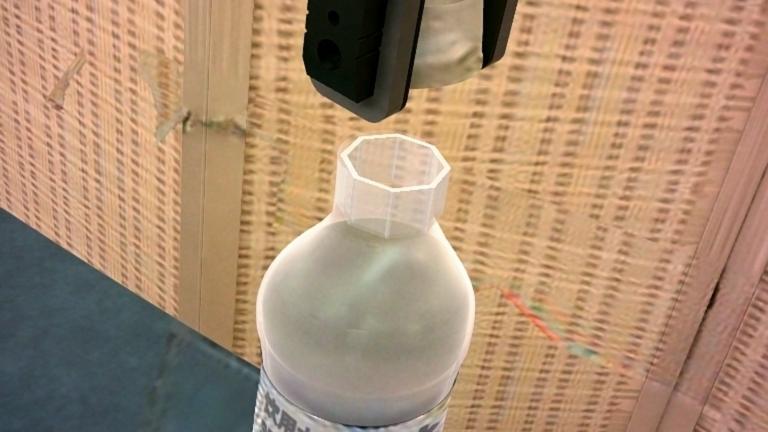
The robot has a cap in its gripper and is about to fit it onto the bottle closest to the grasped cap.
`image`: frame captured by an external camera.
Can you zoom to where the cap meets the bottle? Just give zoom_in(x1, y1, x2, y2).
zoom_in(230, 0, 500, 270)
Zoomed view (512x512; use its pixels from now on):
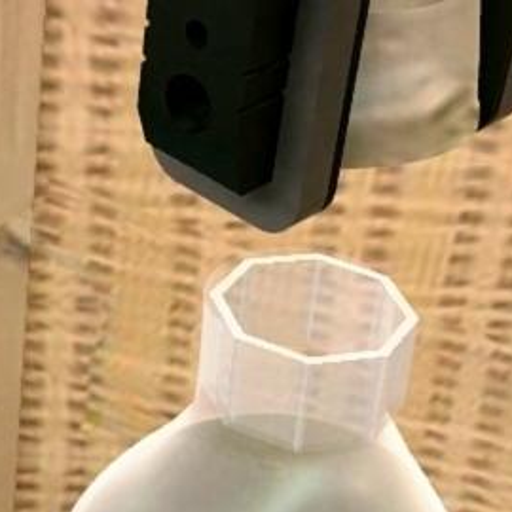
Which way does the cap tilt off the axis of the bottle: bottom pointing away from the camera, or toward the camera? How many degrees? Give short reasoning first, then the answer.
Bottom at x=344, y=118
10 mm back along its center line: x=344, y=36
If it were straight, that would be at x=355, y=39
The difference has a component of 3.2 px away from the camera
At about 3.52 px/mm, that's 3.2 / 3.52 = 0.9 mm
Its rear end leans asin(0.9 / 10) = 5° that way, so its bottom points toward the camera
Answer: 5° toward
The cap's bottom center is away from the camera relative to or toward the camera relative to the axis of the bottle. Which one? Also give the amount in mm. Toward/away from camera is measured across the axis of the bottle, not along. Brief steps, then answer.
Bottom at x=344, y=118, bottle at x=314, y=305
Gap along the axis ≈ 24.8 mm
Pushed straight on, it lands at x=318, y=296
Its miss has a component of 9.8 px away from the camera
Scale that way ≈ 4.18 px/mm
Offset = 9.8 / 4.18 = 2.3 mm
Answer: 2.3 mm away
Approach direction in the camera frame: [-0.11, 0.81, 0.57]
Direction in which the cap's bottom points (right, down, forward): [0.00, 0.87, 0.49]
